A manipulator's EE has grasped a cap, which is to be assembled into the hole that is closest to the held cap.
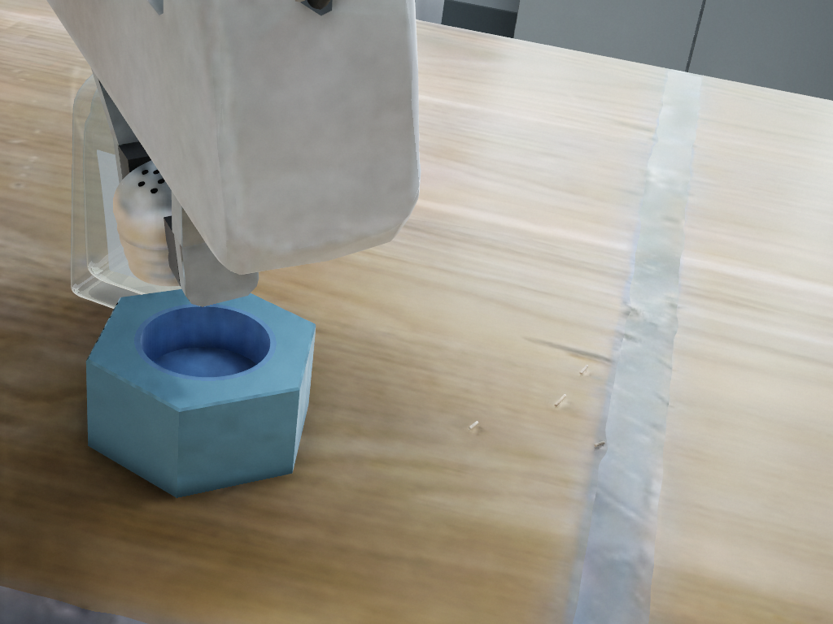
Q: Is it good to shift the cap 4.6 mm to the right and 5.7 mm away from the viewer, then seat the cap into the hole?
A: No. That move goes the wrong way. Tilt the cap's top 15.3° to the right and 5.2° away from the viewer, pivoting on its lower end. Move the cap 4.6 mm to the right and 5.7 mm toward the viewer. Then slide it straight in.
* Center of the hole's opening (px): [206, 340]
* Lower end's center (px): [191, 247]
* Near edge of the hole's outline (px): [205, 377]
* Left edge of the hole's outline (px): [140, 338]
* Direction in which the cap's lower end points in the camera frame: [0.13, 0.77, 0.62]
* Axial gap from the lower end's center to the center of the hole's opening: 24.7 mm
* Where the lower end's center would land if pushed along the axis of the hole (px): [188, 328]
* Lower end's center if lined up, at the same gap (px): [209, 258]
